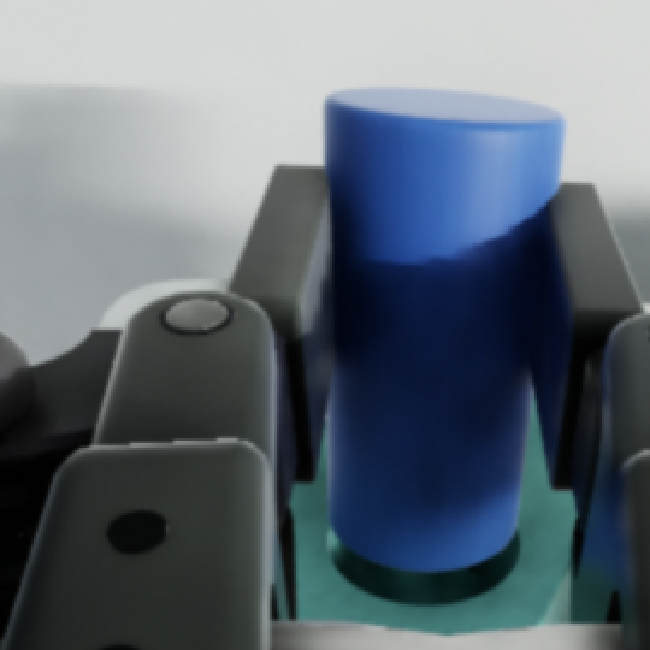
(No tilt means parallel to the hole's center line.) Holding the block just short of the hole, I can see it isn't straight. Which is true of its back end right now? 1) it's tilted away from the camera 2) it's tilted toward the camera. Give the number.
1
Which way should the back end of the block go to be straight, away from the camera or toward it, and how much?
Toward the camera, 4.5 degrees.
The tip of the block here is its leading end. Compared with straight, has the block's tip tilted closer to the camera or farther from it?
Closer to the camera.
